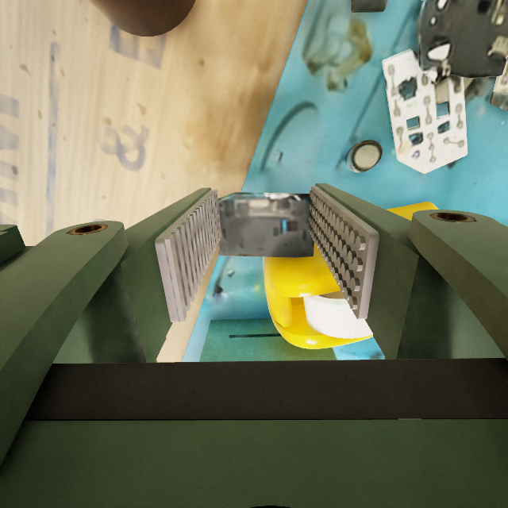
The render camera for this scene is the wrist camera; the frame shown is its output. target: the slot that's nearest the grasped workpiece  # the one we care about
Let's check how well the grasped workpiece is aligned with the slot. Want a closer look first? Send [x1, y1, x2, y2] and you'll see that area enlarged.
[160, 140, 420, 400]
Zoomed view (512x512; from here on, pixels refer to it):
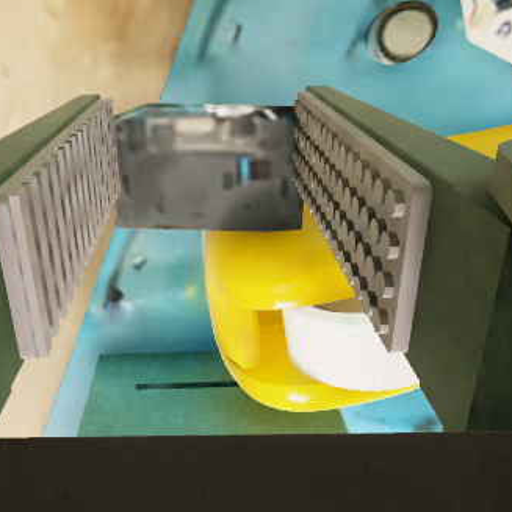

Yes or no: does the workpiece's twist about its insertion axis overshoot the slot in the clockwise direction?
Yes

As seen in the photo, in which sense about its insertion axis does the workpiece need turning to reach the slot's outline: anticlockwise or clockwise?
anticlockwise

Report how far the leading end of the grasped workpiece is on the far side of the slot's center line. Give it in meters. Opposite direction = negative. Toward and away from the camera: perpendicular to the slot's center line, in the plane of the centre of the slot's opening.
-0.012

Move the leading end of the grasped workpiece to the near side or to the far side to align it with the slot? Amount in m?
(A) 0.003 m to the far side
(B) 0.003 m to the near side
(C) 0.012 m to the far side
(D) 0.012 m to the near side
C

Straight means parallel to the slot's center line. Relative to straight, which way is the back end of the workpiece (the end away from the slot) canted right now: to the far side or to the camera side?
Camera side

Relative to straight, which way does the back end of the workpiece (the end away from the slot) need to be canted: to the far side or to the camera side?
Far side

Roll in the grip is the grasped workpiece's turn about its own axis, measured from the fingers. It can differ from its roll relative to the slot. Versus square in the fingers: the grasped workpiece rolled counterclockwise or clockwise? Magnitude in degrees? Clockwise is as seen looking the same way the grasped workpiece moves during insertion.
6° clockwise

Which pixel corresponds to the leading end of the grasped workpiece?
(206, 229)

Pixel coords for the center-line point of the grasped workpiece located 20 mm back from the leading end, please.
(203, 157)

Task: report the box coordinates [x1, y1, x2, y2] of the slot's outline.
[134, 379, 288, 389]

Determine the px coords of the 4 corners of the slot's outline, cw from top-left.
(135, 384), (286, 379), (288, 385), (134, 389)

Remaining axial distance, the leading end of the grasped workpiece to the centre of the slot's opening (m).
0.059 m

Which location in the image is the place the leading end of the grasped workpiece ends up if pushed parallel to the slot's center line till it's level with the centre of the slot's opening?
(212, 410)

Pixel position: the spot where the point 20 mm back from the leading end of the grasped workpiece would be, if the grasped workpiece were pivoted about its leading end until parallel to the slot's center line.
(204, 153)
